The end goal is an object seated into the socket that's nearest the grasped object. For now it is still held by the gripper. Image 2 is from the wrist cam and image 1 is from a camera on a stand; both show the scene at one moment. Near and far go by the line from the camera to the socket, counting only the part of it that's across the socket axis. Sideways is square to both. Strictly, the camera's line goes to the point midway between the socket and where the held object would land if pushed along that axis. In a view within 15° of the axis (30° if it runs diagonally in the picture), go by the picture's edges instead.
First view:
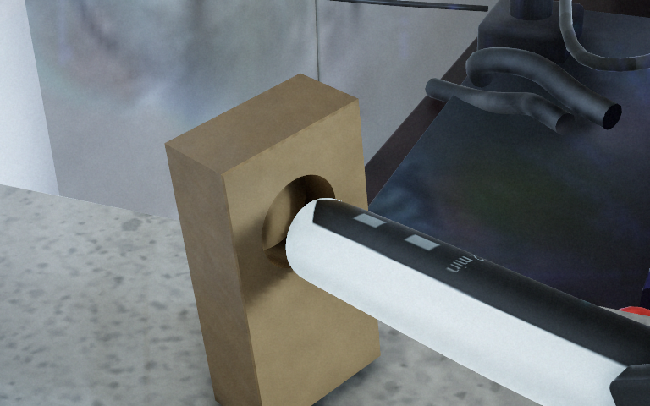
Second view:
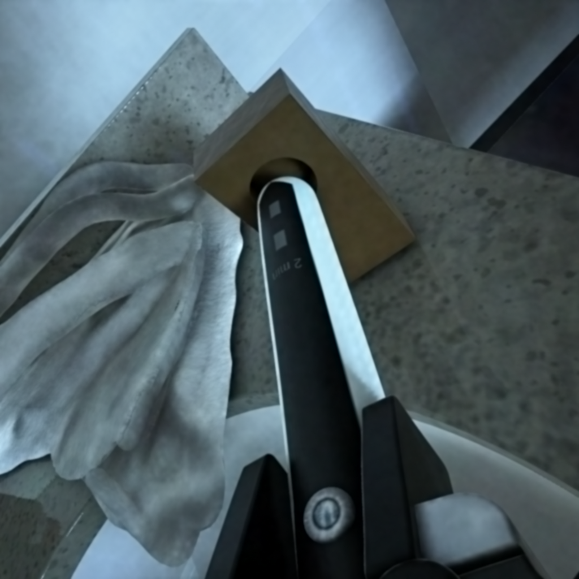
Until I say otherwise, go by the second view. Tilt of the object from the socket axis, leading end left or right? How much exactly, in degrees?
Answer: 1° right
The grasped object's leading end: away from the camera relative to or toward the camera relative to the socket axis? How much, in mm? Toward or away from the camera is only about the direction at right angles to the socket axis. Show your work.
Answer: The second view: leading end at (286, 201), socket at (283, 188)
The first view: leading end at (314, 236), socket at (299, 222)
Let g be the gap along the axis, d the offset away from the second view's camera, and s the offset to the right in the second view
s ≈ -0.2 mm
In the second view it looks 5.2 mm out along the axis: 0.56 g + 0.83 d = 5.2
In the first view it looks 1.5 mm across the axis (down is positive): 0.94 d - 0.35 s = 1.5
Solving: g = 7.0 mm, d = 1.5 mm
=> 1.5 mm away
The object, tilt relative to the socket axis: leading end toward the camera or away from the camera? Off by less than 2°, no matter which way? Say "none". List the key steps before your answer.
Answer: If it were straight, the object would be seen about 36° from end-on
It's seen about 31° from end-on
Its back end leans 36 - 31 = 5° toward the camera, so its leading end points away from the camera
=> Away
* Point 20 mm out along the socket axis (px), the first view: (349, 249)
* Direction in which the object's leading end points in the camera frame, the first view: [-0.69, -0.28, 0.67]
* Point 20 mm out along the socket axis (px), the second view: (291, 218)
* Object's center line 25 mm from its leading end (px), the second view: (294, 236)
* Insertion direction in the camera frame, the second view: [-0.15, -0.71, 0.69]
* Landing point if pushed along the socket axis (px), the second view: (284, 191)
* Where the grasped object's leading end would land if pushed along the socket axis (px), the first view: (297, 227)
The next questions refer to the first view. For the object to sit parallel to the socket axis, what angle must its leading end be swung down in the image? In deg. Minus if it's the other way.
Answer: -4
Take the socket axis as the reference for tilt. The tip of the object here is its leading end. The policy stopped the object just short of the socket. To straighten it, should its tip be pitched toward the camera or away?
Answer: Its tip should be pitched toward the camera.
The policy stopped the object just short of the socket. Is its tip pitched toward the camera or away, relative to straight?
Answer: Its tip is pitched away from the camera.
